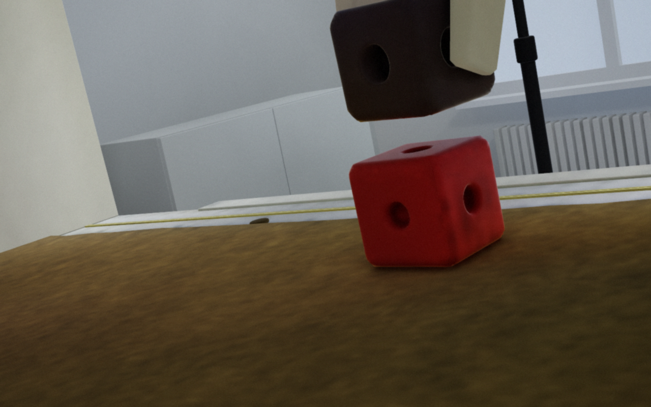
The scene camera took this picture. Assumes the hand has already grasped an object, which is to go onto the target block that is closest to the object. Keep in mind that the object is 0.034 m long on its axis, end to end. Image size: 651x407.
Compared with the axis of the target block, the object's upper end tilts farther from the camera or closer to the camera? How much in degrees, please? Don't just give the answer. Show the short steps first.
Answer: If it were straight, the object would be seen about 85° from end-on
It's seen about 83° from end-on
Its upper end leans 85 - 83 = 2° closer to the camera, so its bottom points farther from the camera
Answer: Closer, 2 degrees
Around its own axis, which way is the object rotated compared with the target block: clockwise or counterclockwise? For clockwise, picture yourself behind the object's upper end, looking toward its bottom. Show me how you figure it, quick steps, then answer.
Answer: Across its bottom, its midline runs from [385, 112] to [465, 104]
Matched to the target block, that would run from [380, 113] to [470, 102]
So it's rolled about 8° clockwise
Answer: Clockwise
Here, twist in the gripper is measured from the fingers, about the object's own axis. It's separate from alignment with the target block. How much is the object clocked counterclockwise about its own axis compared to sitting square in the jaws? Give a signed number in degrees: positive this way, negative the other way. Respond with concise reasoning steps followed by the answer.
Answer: Across its bottom, its midline runs from [385, 112] to [465, 104]
Square in the fingers, that would run from [380, 113] to [470, 102]
So it's rolled about 9° clockwise
Answer: -9
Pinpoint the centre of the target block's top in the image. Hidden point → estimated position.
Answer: [417, 148]
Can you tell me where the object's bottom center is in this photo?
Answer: [423, 108]
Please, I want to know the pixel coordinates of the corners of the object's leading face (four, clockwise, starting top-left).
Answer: [348, 124], [419, 100], [500, 91], [428, 117]
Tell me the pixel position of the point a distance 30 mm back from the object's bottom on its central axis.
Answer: [404, 10]
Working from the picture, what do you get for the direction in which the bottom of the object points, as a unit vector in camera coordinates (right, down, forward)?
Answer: [0.22, 0.96, 0.20]
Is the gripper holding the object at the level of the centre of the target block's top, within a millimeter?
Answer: No
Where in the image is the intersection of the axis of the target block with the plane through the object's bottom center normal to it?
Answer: [410, 111]
